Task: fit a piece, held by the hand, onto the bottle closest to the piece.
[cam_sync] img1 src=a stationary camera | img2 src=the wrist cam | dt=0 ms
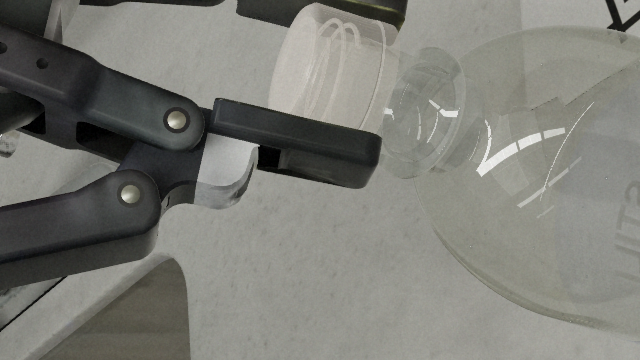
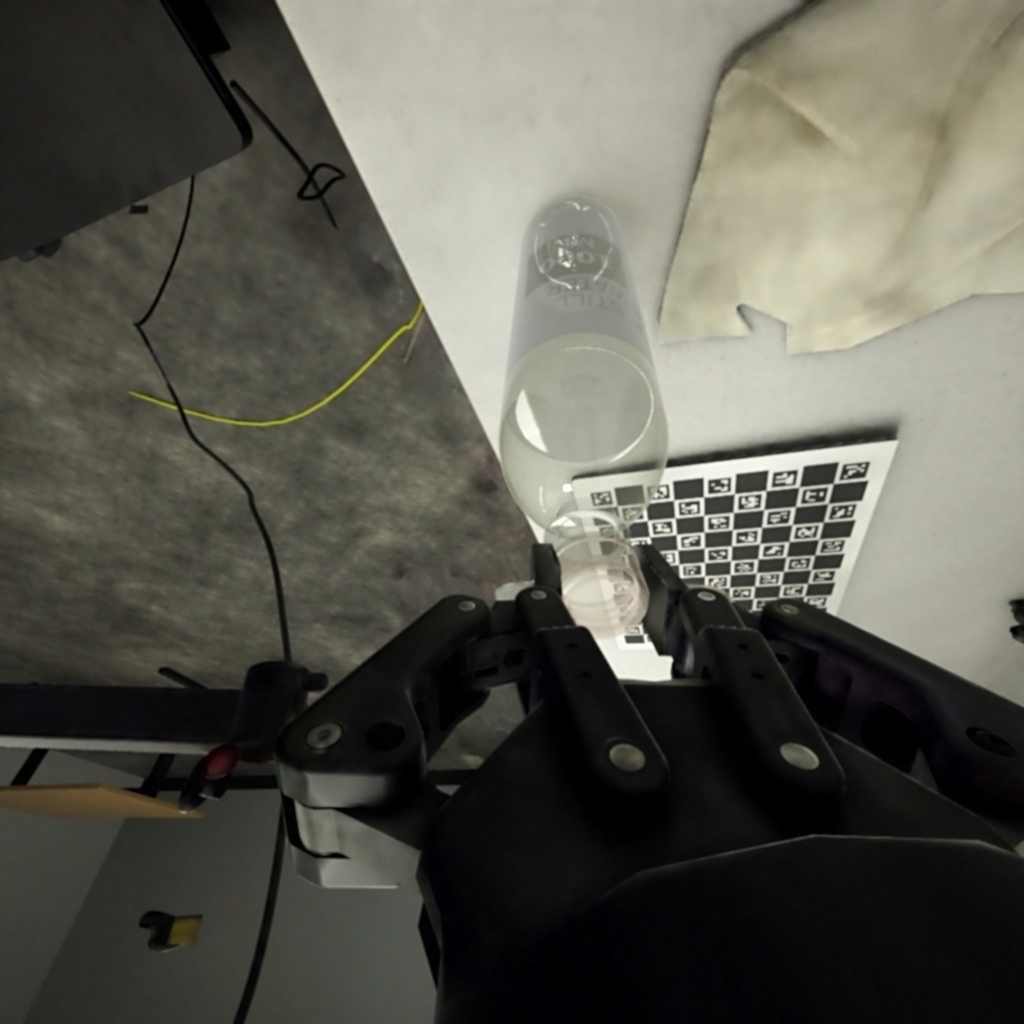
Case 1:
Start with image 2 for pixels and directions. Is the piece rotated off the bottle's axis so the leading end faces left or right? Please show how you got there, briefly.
Leading end at (592, 568)
10 mm back along its center line: (596, 587)
If it were straight, that would be at (593, 593)
The difference has a component of 3.3 px right
At about 3.09 px/mm, that's 3.3 / 3.09 = 1.1 mm
Its tail end leans asin(1.1 / 10) = 6° that way, so its leading end points left
Answer: Left
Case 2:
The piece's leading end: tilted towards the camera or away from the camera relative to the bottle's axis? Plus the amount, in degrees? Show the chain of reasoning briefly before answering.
Leading end at (592, 568)
10 mm back along its center line: (596, 587)
If it were straight, that would be at (593, 593)
The difference has a component of 4.6 px towards the camera
At about 1.66 px/mm, that's 4.6 / 1.66 = 2.8 mm
Its tail end leans asin(2.8 / 10) = 16° that way, so its leading end points away from the camera
Answer: Away, 16°
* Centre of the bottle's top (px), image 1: (410, 109)
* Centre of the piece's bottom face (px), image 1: (370, 90)
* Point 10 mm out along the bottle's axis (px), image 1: (376, 97)
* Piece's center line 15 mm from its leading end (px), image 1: (309, 71)
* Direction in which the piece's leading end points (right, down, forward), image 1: [0.92, 0.26, 0.28]
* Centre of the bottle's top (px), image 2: (586, 544)
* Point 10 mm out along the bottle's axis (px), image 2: (587, 567)
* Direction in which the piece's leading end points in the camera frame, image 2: [-0.01, -0.52, 0.85]
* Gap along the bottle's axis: 11.1 mm
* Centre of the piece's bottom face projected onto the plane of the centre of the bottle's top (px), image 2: (590, 543)
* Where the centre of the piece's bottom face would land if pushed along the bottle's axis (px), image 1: (408, 104)
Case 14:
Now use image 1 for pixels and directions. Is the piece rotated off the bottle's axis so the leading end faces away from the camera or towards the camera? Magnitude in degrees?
Towards, 17°
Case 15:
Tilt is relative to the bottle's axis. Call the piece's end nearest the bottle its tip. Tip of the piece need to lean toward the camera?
No
